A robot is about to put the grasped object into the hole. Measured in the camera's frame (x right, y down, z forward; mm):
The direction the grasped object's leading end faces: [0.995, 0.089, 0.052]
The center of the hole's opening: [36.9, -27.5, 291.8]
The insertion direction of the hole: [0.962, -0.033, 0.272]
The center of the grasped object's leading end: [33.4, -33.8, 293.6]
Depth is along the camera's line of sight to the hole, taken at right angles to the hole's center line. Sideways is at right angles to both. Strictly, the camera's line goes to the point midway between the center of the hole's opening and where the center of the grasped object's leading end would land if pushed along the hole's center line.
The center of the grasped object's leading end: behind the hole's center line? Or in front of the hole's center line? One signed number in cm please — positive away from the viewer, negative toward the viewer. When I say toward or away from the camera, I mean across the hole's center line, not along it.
+0.33
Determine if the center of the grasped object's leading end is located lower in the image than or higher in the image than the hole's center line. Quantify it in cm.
higher, 0.61 cm
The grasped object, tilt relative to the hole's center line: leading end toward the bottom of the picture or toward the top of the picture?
down
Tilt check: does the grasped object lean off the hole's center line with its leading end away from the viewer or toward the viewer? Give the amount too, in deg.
toward, 13°
